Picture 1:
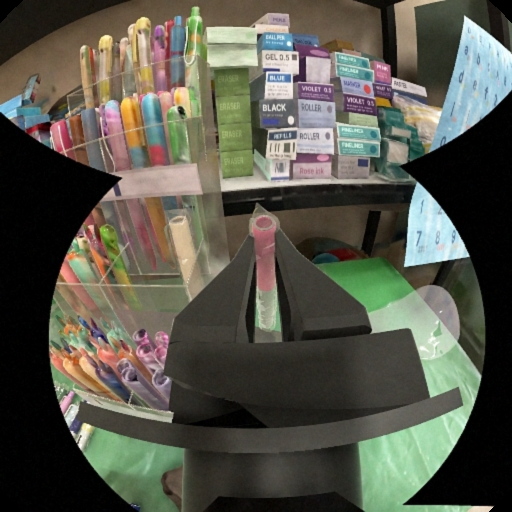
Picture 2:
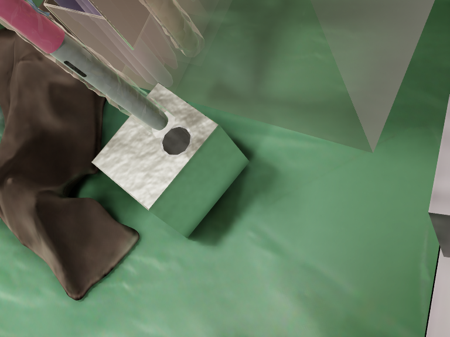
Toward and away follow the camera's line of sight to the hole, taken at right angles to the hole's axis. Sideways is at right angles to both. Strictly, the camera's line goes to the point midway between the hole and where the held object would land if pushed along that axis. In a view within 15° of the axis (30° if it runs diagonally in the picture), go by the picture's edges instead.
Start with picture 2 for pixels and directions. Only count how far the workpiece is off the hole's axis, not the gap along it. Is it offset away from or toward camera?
Toward
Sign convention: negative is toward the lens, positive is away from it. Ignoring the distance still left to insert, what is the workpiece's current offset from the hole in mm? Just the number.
-2.7
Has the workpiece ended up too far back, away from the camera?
No
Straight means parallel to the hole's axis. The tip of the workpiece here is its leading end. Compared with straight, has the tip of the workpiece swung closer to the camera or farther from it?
closer
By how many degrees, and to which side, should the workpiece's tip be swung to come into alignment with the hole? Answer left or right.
6 degrees, left
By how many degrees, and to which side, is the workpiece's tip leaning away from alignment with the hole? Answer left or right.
6 degrees, right
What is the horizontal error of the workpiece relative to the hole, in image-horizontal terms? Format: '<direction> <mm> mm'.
right 1.3 mm
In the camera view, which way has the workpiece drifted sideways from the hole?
To the right
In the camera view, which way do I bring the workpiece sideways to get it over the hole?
To the left
